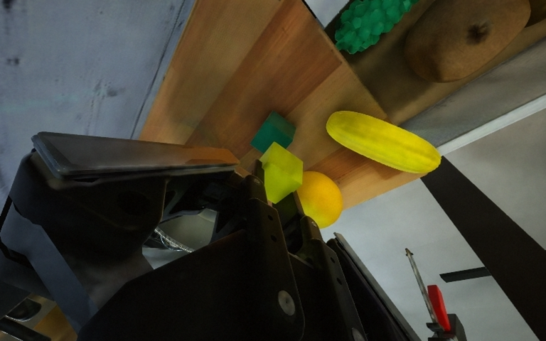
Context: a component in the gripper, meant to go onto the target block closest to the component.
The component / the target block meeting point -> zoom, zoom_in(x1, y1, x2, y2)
zoom_in(220, 90, 350, 220)
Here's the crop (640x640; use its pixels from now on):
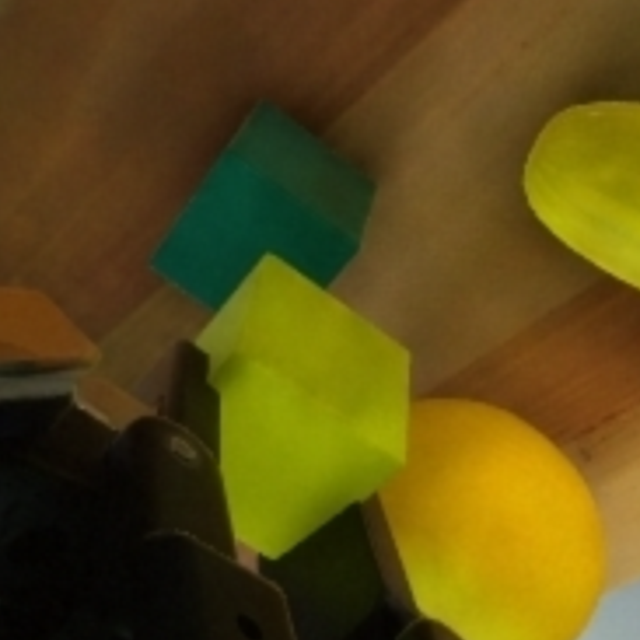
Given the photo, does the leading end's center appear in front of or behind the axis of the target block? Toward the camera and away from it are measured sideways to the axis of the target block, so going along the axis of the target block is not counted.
behind
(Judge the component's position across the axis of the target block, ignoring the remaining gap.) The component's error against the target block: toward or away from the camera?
Away
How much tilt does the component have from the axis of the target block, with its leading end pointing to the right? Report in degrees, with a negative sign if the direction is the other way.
-4
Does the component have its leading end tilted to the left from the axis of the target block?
yes
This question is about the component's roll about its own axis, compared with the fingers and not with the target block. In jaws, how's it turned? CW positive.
-5°
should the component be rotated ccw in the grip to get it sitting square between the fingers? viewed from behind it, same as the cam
no
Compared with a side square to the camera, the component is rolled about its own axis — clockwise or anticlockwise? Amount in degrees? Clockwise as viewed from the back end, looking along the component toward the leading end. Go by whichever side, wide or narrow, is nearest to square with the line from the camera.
clockwise, 25 degrees
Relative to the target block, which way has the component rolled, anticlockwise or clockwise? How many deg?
clockwise, 1 degree
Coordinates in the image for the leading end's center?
(289, 358)
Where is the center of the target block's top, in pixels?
(249, 258)
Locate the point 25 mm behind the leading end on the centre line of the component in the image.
(267, 452)
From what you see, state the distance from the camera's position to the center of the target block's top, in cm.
16.4 cm
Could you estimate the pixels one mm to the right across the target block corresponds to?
5.5
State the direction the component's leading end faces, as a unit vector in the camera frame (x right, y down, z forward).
[0.15, -0.58, 0.80]
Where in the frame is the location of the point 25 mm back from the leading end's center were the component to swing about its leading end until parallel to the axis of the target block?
(256, 450)
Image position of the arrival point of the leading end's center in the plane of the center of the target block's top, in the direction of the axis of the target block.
(308, 305)
